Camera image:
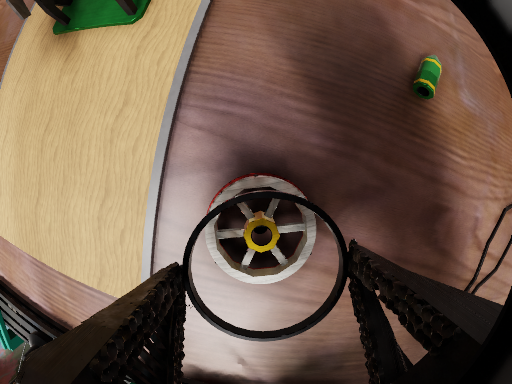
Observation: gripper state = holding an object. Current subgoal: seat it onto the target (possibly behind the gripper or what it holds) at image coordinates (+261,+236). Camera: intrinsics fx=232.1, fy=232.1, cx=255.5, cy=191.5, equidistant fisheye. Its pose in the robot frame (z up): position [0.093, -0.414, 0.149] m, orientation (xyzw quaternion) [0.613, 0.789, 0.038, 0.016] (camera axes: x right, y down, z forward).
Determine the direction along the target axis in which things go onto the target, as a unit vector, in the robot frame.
[0.00, 0.00, -1.00]
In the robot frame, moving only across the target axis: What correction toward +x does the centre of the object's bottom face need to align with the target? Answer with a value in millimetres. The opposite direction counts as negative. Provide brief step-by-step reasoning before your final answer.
Move to the right ≈ 0.7 mm, along [-0.40, 0.92, 0.00]
Move away from the viewer ≈ -8.4 mm, along [0.92, 0.40, 0.00]
x: 0.7 × -0.4 + -8.4 × 0.92 = -8.0 mm
=> -8.0
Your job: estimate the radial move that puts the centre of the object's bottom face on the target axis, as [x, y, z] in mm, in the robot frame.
[-7.9, -2.7, 0.0]
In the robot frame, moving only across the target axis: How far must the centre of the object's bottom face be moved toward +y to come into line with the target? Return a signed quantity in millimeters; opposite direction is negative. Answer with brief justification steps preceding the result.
Move to the right ≈ 0.7 mm, along [-0.40, 0.92, 0.00]
Move away from the viewer ≈ -8.4 mm, along [0.92, 0.40, 0.00]
y: 0.7 × 0.92 + -8.4 × 0.4 = -2.7 mm
=> -2.7
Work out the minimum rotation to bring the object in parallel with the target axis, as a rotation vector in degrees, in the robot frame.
[0, 0, 0]
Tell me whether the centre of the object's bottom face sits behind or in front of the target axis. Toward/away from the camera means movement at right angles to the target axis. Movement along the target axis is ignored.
behind
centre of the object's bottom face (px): (266, 272)
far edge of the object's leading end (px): (276, 333)
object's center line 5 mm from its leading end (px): (267, 276)
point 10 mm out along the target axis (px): (262, 241)
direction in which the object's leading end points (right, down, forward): [-0.02, -0.08, 1.00]
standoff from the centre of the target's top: 29.7 mm
